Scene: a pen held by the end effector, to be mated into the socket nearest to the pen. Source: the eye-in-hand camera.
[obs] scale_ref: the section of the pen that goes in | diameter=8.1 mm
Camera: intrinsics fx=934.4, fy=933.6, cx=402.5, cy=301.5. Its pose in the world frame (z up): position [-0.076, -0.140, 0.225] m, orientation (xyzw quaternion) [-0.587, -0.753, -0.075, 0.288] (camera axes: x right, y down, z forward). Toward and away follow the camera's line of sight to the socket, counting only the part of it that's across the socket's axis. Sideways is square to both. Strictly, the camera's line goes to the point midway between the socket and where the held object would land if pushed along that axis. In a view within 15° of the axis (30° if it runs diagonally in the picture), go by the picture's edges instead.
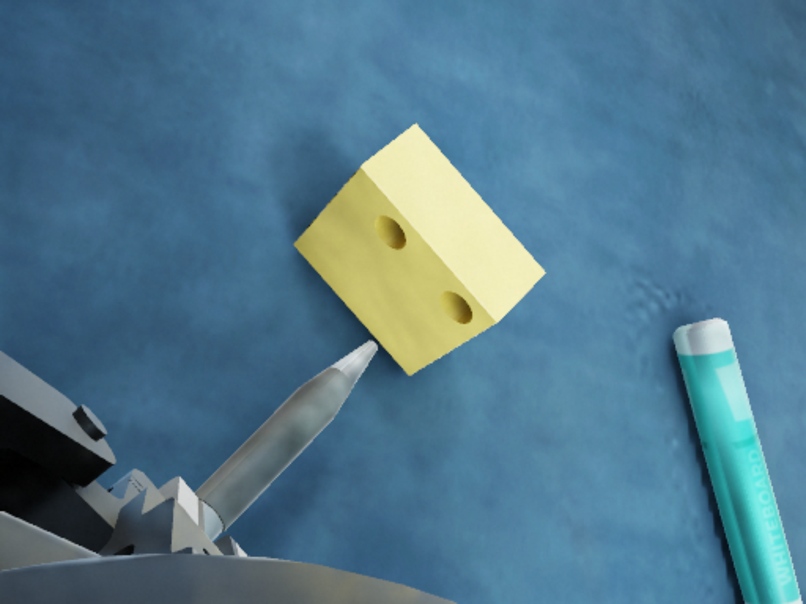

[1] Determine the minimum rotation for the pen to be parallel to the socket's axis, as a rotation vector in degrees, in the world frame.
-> [4, 5, -1]

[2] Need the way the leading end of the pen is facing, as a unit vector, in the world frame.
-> [-0.81, 0.58, -0.11]

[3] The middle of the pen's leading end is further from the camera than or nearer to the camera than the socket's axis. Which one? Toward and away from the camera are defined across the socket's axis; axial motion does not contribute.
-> further

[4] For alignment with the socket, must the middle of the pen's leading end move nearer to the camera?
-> yes

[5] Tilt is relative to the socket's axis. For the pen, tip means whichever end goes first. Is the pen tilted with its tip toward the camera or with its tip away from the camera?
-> It's tilted 5.9° with its tip away from the camera.
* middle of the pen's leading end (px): [372, 345]
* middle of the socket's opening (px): [456, 307]
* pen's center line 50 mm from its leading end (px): [224, 496]
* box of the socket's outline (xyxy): [439, 291, 472, 324]
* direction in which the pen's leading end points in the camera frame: [0.55, -0.55, 0.63]
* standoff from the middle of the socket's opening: 22.2 mm
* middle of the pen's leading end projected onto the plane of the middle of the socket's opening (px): [431, 290]
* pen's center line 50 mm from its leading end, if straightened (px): [211, 497]
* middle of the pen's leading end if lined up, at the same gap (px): [398, 364]
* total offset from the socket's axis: 7.4 mm
